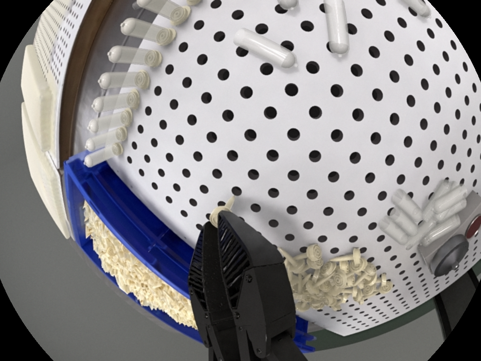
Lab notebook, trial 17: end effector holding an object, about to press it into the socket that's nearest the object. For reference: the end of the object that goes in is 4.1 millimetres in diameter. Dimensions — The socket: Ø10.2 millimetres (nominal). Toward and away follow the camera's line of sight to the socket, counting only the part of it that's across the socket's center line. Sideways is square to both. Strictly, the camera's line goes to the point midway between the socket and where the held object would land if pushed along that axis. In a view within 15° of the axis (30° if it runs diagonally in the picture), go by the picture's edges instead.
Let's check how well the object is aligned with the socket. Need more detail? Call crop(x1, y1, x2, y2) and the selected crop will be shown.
crop(170, 150, 270, 250)
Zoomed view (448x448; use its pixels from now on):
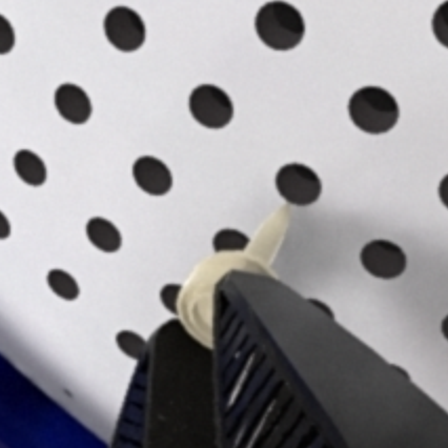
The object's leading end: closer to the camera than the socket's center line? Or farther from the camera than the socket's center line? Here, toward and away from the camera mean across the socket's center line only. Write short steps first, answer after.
Leading end at [290, 201], socket at [298, 184]
Gap along the axis ≈ 2.8 mm
Pushed straight in, it lands at [294, 194]
Its miss has a component of 10.6 px farther from the camera
Scale that way ≈ 3.93 px/mm
Offset = 10.6 / 3.93 = 2.7 mm
Answer: farther
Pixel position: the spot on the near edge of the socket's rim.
[309, 166]
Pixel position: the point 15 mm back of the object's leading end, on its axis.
[266, 242]
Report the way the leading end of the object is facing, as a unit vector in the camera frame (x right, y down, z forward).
[0.29, -0.47, 0.83]
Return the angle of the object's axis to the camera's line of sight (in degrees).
38
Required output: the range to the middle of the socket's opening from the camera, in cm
16.8 cm
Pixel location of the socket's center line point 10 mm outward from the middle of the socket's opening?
[283, 208]
